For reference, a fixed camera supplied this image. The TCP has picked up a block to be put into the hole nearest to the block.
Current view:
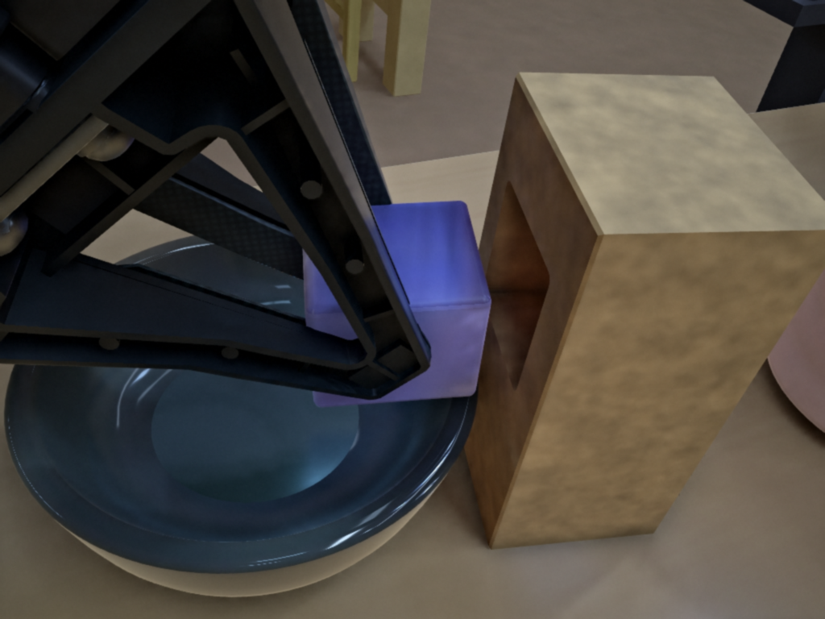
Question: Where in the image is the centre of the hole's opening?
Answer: (511, 286)
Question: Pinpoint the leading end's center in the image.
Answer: (471, 298)
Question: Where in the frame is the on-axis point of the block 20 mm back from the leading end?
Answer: (368, 305)
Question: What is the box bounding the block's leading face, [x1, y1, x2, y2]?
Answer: [454, 196, 494, 398]
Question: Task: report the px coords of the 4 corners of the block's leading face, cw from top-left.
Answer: (467, 196), (494, 300), (476, 398), (454, 297)
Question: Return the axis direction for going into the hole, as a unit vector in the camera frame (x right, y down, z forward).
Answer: [0.98, -0.04, 0.18]
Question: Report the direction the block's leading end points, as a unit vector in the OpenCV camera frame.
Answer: [0.99, -0.06, 0.11]
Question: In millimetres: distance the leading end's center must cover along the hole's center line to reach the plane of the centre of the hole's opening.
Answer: 6.4 mm
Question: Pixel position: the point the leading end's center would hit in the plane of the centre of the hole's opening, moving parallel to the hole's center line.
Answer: (503, 297)
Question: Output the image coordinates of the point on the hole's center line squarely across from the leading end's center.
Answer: (478, 287)
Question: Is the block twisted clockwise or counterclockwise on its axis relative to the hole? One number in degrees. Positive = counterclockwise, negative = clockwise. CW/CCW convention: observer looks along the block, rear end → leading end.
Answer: -3.3
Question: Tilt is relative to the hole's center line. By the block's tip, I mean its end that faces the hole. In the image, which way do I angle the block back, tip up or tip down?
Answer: Tip down
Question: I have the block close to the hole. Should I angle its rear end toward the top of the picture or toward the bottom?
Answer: Top
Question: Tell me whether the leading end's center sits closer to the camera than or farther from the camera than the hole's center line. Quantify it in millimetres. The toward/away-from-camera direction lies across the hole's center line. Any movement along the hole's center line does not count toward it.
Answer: 5.3 mm farther
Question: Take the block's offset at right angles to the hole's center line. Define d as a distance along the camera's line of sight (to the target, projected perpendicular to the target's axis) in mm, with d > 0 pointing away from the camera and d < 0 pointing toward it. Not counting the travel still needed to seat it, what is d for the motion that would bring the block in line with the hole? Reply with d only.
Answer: -5.3
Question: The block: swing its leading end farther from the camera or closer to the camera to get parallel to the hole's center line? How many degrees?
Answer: 4.3 degrees farther
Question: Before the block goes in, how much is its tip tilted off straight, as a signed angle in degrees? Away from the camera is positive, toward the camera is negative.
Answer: -4.3°
